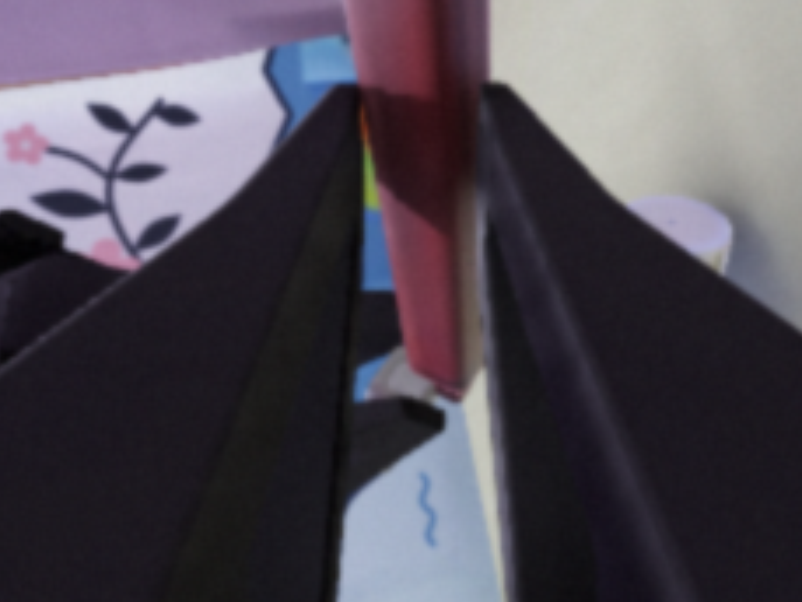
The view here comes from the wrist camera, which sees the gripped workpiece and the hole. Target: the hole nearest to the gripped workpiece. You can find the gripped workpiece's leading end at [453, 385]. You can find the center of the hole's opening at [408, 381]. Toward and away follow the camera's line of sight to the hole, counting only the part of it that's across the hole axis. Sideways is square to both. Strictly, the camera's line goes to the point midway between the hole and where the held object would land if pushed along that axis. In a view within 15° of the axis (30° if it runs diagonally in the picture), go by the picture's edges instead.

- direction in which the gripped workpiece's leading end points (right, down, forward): [0.10, 0.62, 0.78]
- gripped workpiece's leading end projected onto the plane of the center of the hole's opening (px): [450, 390]
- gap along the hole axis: 2.8 mm
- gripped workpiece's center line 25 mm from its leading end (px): [446, 317]

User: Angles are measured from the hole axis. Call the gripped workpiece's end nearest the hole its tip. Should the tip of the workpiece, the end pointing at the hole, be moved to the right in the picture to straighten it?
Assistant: No

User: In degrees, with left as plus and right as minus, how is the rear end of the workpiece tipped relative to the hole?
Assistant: +16°
